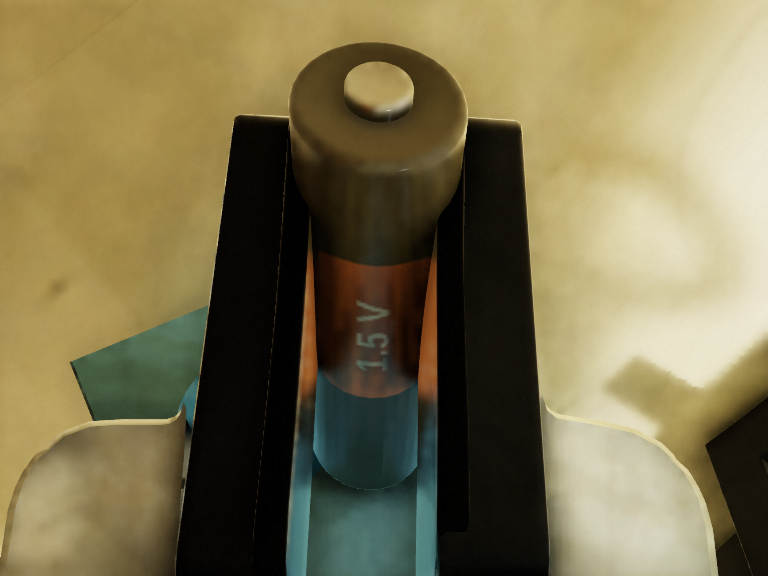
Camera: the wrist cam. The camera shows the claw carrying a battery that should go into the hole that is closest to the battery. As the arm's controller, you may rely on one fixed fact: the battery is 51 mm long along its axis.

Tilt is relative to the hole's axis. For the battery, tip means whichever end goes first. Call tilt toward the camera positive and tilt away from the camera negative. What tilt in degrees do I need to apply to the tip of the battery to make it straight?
-4°

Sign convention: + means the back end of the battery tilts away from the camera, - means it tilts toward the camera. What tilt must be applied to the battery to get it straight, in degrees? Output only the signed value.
-4

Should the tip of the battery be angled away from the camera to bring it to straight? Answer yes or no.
yes

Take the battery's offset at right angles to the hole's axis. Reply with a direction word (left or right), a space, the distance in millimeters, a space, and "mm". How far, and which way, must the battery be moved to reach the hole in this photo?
left 13.1 mm

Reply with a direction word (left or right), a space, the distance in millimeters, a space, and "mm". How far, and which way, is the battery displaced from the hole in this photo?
right 13.1 mm

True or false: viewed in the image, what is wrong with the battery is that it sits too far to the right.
True

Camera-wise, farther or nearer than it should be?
Nearer
